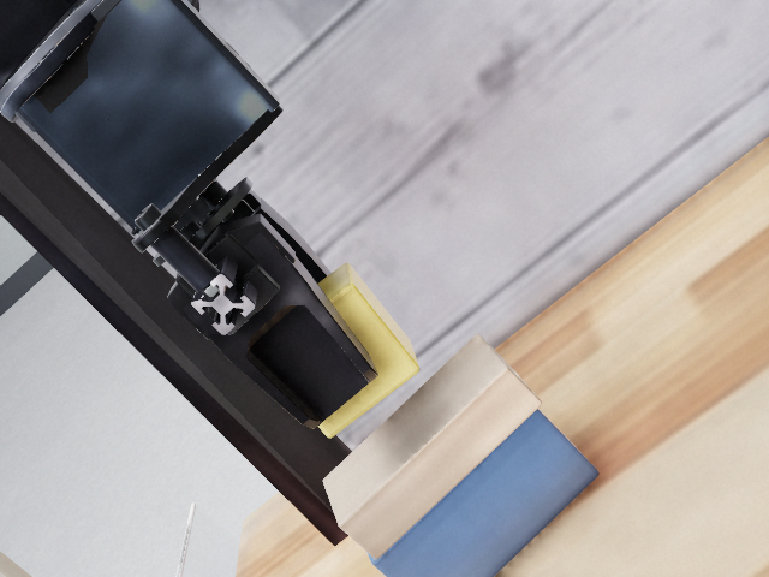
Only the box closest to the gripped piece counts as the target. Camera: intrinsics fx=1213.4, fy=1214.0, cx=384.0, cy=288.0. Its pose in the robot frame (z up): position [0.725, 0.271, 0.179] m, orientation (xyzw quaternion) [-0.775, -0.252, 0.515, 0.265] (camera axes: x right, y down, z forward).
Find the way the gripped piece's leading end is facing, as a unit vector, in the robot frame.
[0.09, -0.13, -0.99]
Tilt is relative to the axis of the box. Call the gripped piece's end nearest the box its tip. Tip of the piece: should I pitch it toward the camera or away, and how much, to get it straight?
Away, 6°
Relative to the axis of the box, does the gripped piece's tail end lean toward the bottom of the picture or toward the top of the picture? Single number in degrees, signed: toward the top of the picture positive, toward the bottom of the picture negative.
7
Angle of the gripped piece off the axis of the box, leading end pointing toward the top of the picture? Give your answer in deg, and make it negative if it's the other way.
-7
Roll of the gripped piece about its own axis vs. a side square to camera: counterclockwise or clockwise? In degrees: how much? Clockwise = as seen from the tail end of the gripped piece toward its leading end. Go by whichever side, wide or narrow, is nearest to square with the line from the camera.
8° clockwise
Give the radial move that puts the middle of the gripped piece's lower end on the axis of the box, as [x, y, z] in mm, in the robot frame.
[0.2, 0.1, 0.0]
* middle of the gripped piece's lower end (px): (372, 389)
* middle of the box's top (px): (409, 425)
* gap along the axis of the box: 14.8 mm
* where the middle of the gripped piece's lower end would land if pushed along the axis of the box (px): (409, 425)
